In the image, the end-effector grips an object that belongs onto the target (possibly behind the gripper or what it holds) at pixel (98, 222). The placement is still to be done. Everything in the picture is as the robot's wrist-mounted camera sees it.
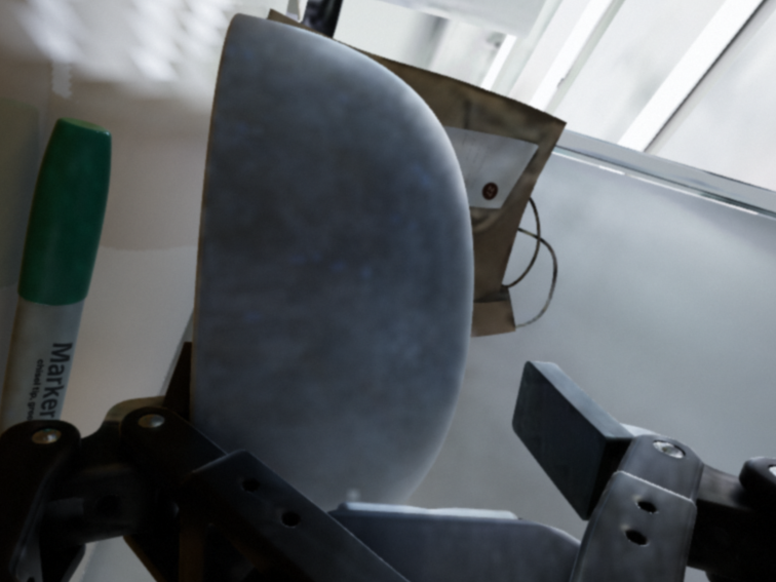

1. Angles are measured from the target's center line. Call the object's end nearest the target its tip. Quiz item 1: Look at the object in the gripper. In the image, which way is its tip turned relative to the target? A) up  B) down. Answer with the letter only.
B
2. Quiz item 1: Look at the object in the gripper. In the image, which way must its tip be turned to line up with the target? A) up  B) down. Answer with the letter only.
A
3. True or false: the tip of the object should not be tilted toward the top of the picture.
False
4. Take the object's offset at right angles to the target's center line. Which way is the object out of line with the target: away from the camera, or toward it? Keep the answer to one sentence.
It is out of line away from the camera.
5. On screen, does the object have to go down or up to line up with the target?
Up
